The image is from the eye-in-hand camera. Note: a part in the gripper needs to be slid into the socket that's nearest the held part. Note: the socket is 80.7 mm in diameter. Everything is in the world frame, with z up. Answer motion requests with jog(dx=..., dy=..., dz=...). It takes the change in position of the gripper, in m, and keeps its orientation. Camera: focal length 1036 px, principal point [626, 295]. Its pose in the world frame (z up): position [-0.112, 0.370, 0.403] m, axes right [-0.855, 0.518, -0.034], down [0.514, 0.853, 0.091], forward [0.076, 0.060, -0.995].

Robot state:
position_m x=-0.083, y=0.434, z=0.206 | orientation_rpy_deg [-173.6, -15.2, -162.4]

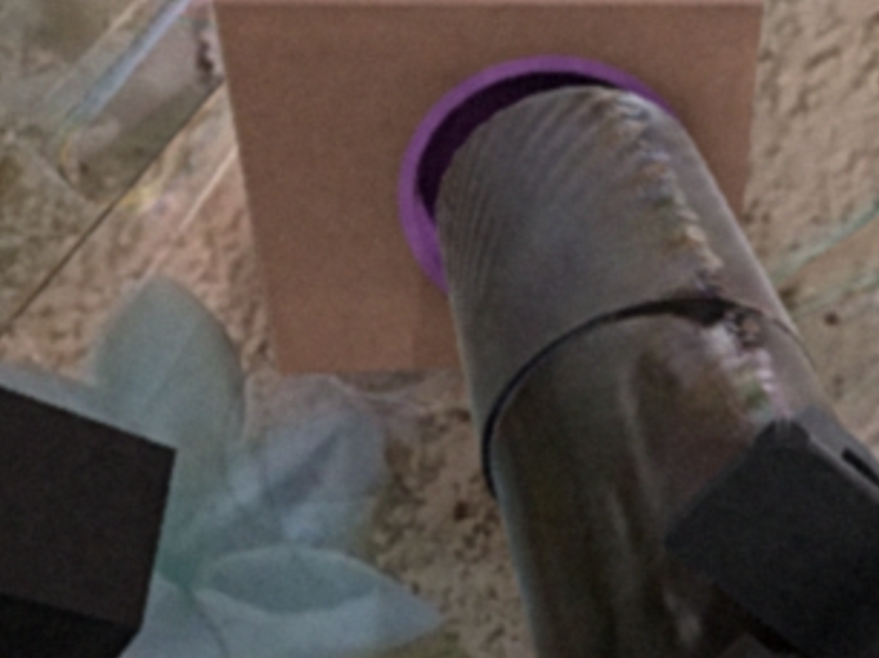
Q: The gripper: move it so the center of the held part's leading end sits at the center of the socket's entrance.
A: jog(dx=0.005, dy=-0.006, dz=-0.007)

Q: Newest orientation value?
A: [-173.6, -15.2, -162.4]
